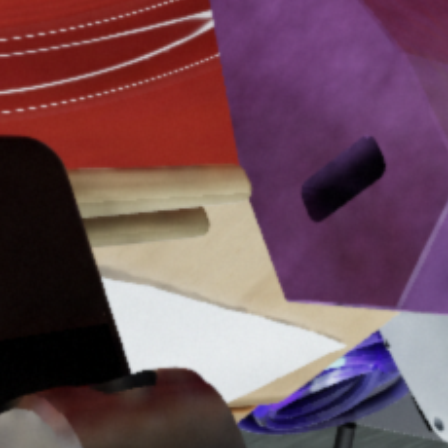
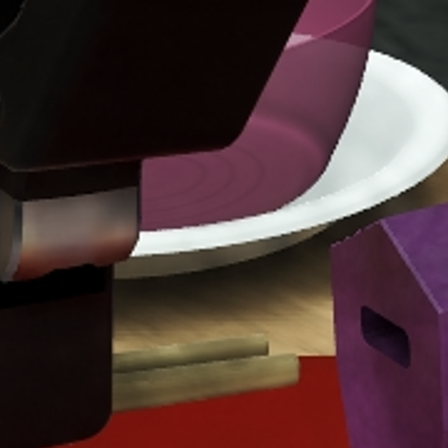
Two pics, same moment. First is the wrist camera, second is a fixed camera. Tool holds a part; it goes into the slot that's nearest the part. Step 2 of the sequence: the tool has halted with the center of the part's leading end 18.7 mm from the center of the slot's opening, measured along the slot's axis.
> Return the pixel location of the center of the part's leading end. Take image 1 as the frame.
x=218, y=200

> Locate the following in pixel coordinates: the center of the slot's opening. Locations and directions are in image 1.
x=342, y=179

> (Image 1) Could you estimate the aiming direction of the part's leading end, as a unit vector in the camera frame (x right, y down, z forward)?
[0.75, 0.06, 0.65]

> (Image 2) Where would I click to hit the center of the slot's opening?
x=385, y=336

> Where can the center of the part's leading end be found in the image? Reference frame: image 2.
x=278, y=359

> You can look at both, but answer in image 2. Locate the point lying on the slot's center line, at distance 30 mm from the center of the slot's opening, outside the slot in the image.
x=189, y=390

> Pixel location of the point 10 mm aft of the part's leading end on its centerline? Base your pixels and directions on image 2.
x=212, y=368

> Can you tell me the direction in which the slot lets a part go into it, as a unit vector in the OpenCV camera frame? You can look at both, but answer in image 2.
[0.85, -0.24, 0.47]

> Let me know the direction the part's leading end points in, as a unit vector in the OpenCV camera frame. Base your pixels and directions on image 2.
[0.81, -0.12, 0.57]

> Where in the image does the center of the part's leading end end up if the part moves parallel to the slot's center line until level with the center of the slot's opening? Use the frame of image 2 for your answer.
x=399, y=326

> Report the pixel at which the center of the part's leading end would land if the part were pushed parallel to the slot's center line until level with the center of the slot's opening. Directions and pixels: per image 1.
x=328, y=217

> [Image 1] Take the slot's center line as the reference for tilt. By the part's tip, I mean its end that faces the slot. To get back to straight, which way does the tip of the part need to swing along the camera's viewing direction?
Toward the camera

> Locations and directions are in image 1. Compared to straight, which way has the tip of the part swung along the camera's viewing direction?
Away from the camera

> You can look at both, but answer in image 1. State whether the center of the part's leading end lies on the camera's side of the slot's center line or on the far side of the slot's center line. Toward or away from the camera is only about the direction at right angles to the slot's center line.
Far side

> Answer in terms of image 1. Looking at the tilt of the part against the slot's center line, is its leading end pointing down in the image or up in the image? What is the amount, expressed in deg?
Up, 8 degrees

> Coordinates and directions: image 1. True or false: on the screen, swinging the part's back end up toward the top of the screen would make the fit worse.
False

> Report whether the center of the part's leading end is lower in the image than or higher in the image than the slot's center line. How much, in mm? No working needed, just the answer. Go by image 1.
Lower, 4.8 mm

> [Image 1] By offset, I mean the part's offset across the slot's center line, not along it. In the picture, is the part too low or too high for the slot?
It's too low in the picture.
